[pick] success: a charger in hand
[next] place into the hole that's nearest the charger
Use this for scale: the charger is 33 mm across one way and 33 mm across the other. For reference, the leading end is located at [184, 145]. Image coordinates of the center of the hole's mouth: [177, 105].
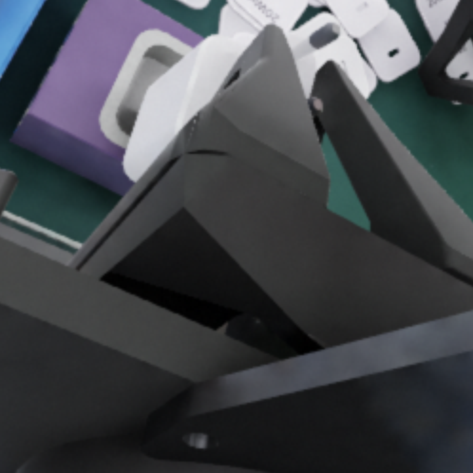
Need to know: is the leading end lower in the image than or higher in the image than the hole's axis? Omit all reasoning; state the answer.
lower

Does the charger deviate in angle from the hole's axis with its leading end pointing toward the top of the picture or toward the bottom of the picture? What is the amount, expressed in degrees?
up, 2 deg

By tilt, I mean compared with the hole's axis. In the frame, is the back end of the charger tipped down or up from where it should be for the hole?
down

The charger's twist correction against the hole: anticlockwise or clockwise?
The twist correction is clockwise.
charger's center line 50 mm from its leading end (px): [259, 103]
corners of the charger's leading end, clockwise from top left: [150, 76], [244, 117], [217, 214], [116, 176]
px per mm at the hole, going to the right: 2.8
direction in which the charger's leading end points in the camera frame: [-0.47, 0.21, 0.86]
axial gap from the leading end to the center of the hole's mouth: 16.8 mm
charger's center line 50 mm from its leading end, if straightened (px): [259, 97]
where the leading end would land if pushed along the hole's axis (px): [165, 157]
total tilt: 2 deg
